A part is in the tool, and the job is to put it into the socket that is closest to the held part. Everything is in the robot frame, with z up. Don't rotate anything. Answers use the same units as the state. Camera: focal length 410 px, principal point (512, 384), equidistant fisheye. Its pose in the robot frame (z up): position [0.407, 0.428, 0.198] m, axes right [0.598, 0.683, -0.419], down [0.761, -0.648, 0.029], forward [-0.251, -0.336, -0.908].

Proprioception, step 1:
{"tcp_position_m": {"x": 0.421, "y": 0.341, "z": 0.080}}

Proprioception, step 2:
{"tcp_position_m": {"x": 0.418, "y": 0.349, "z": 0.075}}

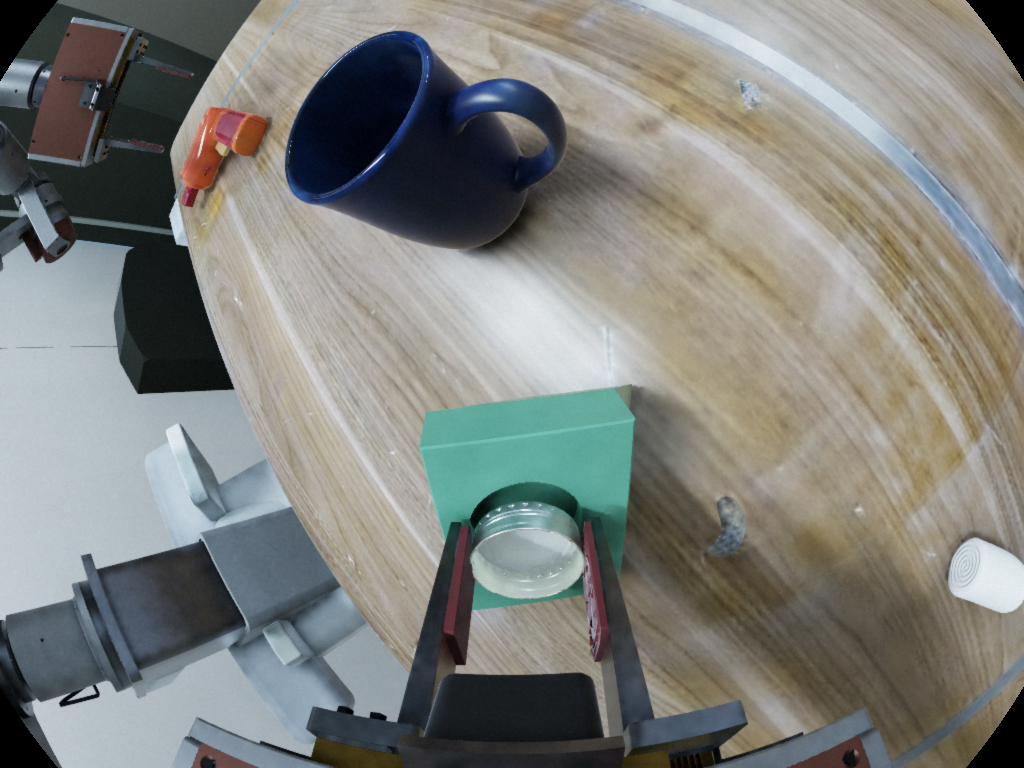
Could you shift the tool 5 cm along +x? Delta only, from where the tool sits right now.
{"x": 0.050, "y": 0.000, "z": 0.000}

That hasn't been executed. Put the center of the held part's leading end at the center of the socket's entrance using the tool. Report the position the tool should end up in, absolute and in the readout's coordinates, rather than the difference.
{"x": 0.414, "y": 0.352, "z": 0.074}

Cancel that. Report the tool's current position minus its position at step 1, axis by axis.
{"x": -0.003, "y": 0.008, "z": -0.005}
